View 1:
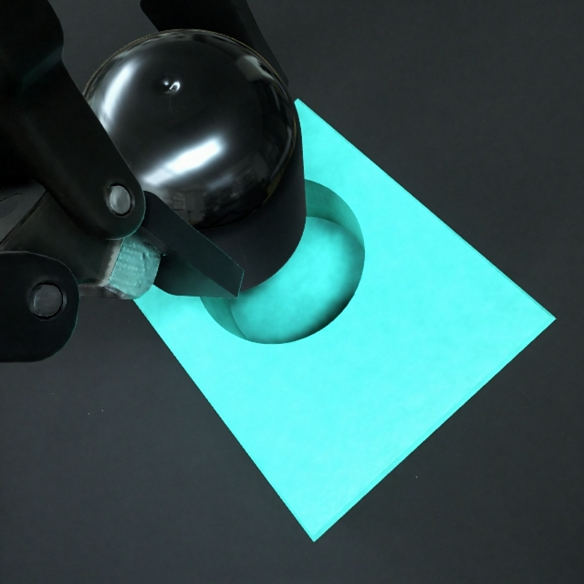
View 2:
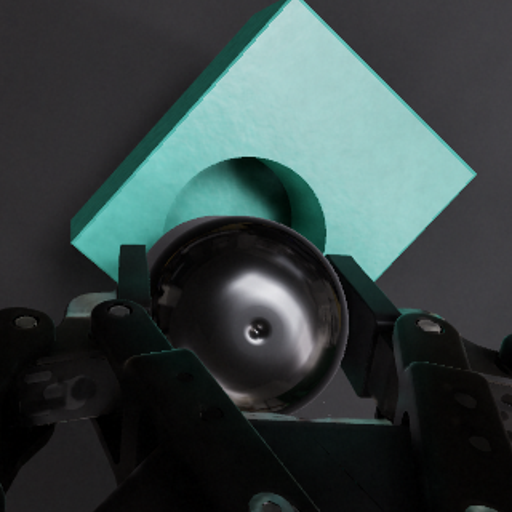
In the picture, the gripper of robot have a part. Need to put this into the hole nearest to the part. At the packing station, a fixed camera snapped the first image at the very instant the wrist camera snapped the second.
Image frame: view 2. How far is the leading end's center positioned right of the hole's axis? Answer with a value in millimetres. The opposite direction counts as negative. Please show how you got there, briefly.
Leading end at (218, 299), hole at (244, 239)
Gap along the axis ≈ 8.0 mm
Pushed straight in, it lands at (212, 292)
Its miss has a component of 31.2 px left
Scale that way ≈ 3.05 px/mm
Offset = 31.2 / 3.05 = 10.2 mm
=> -10.2

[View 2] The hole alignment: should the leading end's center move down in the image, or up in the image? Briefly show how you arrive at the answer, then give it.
Leading end at (218, 299), hole at (244, 239)
Gap along the axis ≈ 8.0 mm
Pushed straight in, it lands at (212, 292)
Its miss has a component of 52.0 px down in the image
Scale that way ≈ 3.0 px/mm
Offset = 52.0 / 3.0 = 17.3 mm
=> up

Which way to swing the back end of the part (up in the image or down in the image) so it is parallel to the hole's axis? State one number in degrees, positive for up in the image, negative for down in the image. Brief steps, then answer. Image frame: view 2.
Leading end at (218, 299)
50 mm back along its center line: (254, 329)
If it were straight, that would be at (271, 367)
The difference has a component of 37.0 px up in the image
At about 4.16 px/mm, that's 37.0 / 4.16 = 8.9 mm
Its back end leans asin(8.9 / 50) = 10° that way, so its leading end points down in the image
=> -10

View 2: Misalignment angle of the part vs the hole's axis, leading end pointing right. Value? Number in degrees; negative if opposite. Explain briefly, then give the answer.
Leading end at (218, 299)
50 mm back along its center line: (254, 329)
If it were straight, that would be at (271, 367)
The difference has a component of 16.7 px left
At about 4.31 px/mm, that's 16.7 / 4.31 = 3.9 mm
Its back end leans asin(3.9 / 50) = 4° that way, so its leading end points right
=> 4
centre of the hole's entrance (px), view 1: (276, 256)
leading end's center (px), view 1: (218, 213)
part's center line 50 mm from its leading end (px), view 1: (171, 94)
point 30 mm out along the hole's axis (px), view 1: (243, 215)
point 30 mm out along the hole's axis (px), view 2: (276, 262)
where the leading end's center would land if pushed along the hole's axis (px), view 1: (228, 223)

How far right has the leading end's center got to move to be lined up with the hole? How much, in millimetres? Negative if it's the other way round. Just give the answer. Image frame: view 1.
15.8

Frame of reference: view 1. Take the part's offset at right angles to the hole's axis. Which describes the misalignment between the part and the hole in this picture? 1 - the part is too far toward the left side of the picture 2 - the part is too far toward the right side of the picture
1
